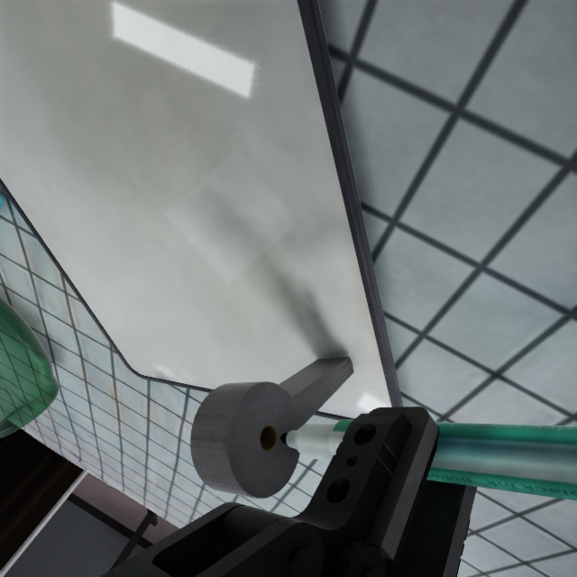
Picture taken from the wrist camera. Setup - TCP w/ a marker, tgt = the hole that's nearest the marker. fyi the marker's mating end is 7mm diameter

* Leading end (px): (281, 438)
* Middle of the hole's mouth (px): (268, 438)
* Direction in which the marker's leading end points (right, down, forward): [-0.63, 0.21, 0.75]
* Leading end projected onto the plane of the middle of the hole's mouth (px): (277, 437)
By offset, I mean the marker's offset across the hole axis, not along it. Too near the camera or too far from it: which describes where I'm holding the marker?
Too far from it.
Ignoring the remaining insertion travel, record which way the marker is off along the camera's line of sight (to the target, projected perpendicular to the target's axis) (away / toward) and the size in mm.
Away, 5.5 mm
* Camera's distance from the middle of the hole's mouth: 17.7 cm
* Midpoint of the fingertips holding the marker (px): (414, 461)
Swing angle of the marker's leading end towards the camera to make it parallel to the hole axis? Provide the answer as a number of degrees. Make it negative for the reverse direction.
+11.0
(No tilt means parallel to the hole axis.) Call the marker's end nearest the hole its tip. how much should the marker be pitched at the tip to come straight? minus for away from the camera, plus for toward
+11.0°
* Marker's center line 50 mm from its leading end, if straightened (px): (397, 446)
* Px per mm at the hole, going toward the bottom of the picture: 2.7
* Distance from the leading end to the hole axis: 5.5 mm
